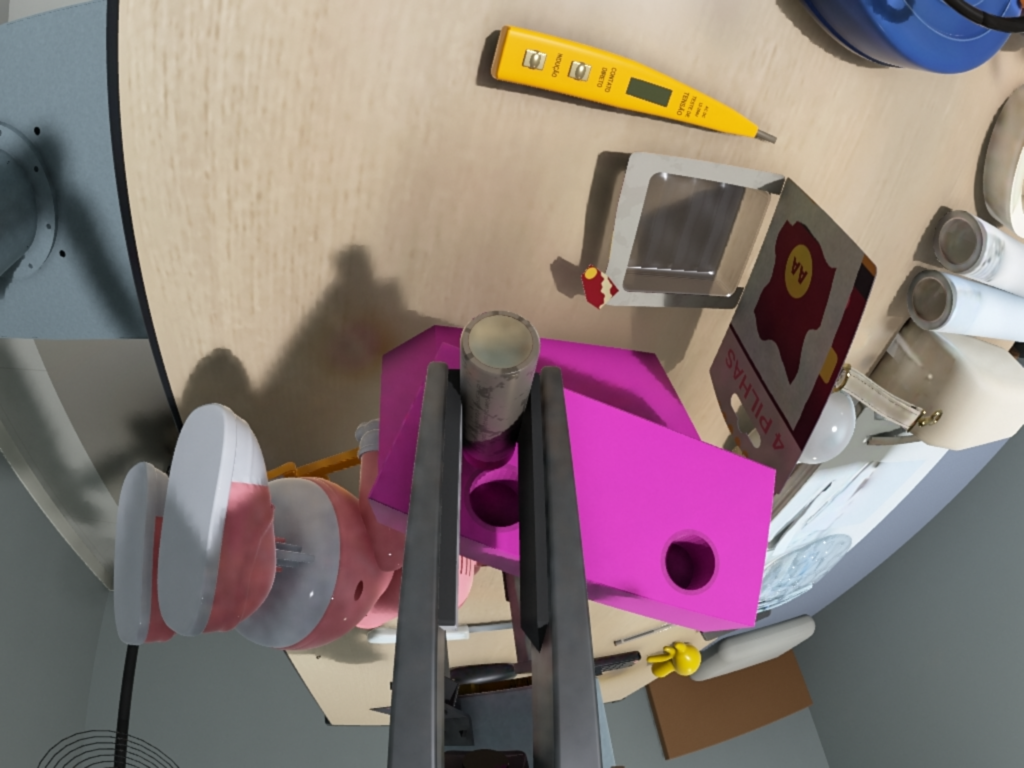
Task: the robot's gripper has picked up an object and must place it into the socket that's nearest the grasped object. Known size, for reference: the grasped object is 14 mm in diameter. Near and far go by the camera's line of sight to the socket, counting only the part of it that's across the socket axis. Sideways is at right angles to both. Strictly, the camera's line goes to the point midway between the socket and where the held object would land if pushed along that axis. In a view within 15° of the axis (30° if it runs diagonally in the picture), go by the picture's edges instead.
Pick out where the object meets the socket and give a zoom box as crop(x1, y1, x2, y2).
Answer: crop(370, 340, 620, 590)
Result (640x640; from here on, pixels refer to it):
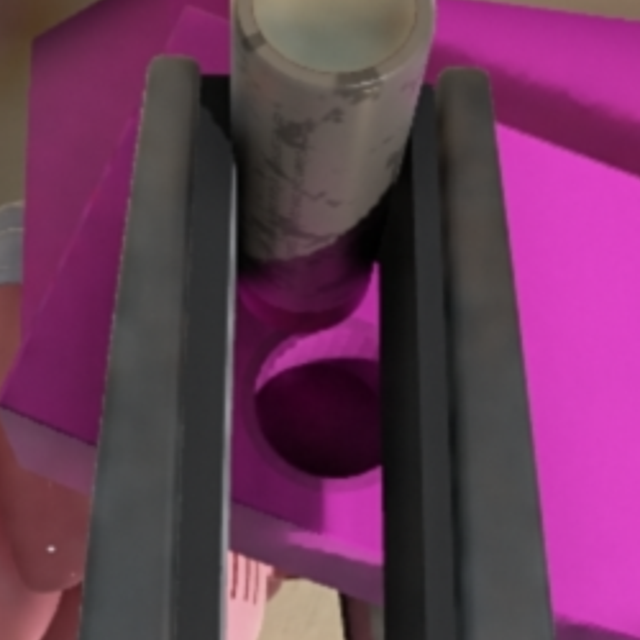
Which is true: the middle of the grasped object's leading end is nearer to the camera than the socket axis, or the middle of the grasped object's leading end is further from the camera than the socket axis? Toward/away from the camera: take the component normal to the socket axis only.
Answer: further
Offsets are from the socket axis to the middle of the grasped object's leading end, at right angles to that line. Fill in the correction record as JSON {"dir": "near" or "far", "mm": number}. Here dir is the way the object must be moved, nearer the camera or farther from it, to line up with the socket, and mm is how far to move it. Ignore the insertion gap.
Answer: {"dir": "near", "mm": 7.5}
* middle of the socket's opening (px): [333, 401]
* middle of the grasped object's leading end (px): [301, 274]
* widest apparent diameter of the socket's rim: 159 px
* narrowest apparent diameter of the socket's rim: 150 px
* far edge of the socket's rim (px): [361, 332]
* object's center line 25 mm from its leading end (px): [314, 166]
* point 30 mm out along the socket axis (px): [382, 311]
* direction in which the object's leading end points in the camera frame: [-0.09, 0.48, 0.87]
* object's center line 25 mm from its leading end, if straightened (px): [336, 170]
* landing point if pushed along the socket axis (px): [288, 312]
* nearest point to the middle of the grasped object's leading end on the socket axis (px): [350, 370]
